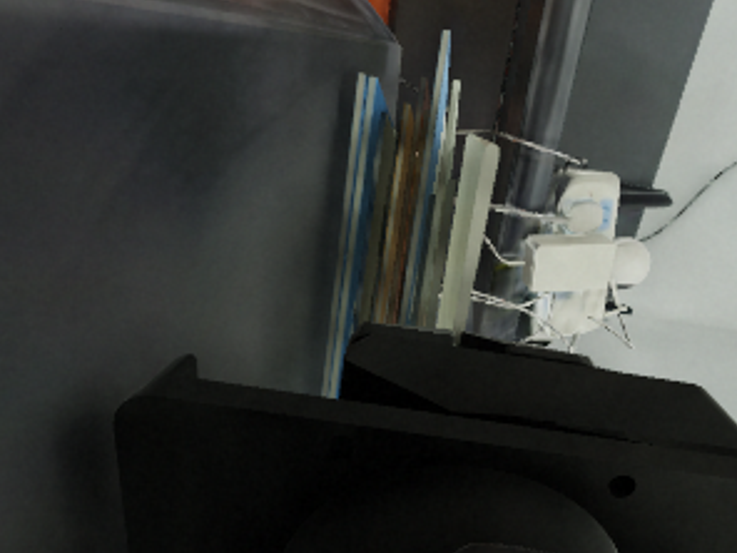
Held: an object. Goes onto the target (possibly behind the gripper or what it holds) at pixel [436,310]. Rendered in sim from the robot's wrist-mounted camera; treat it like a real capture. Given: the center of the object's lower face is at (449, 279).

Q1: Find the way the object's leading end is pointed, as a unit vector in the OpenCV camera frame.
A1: [-0.99, -0.15, -0.05]
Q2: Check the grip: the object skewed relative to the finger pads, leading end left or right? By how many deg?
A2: Can't tell exactly from this view: probably between 113 deg left and 49 deg left. A closer look or another angle would help.
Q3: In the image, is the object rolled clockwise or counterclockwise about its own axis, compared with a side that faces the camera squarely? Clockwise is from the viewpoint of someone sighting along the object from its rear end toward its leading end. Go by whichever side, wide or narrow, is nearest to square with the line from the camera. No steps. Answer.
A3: counterclockwise
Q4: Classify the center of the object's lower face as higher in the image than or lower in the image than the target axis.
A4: higher
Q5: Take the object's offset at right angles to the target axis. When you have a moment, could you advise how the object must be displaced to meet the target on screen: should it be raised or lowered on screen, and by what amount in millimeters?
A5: Lowered, 16.9 mm
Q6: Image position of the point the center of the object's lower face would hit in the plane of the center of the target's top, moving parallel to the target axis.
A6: (441, 278)
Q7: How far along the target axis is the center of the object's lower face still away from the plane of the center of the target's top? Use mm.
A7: 3.8 mm
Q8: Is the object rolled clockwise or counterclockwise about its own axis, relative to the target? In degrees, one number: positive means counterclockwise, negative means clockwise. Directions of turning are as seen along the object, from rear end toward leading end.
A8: 17
